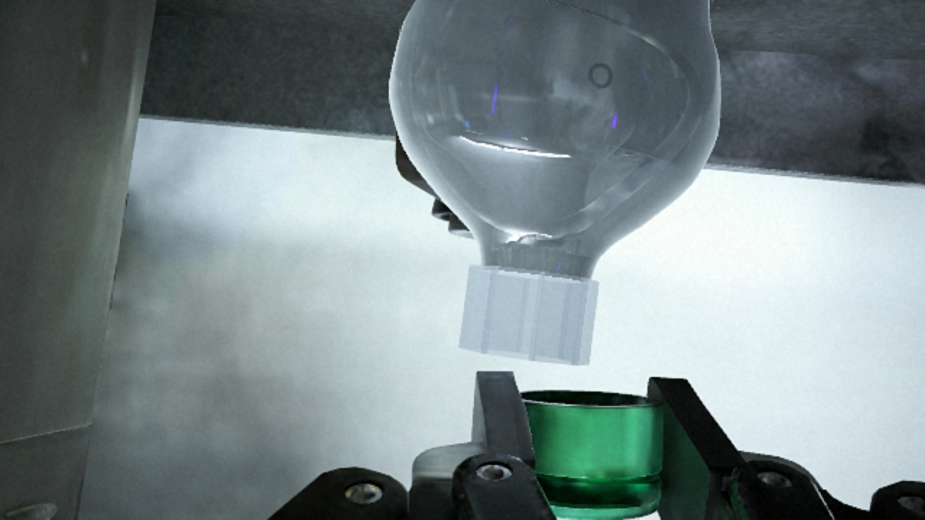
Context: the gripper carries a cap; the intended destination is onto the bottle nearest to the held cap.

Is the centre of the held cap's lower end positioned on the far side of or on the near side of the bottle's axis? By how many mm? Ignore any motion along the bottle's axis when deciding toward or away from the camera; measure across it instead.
Hard to tell from this view: somewhere between 7.0 mm to the near side and 13.0 mm to the far side. I'd look again from closer, or from another side.
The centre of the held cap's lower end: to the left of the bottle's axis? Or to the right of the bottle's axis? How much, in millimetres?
Right, 12.2 mm
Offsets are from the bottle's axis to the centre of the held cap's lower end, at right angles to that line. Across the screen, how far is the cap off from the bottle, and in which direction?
12.2 mm to the right
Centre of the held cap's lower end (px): [583, 397]
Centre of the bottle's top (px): [523, 356]
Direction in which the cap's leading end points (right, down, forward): [0.03, -1.00, 0.06]
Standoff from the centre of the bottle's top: 6.2 mm
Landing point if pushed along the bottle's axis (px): [587, 365]
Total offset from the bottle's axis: 12.3 mm
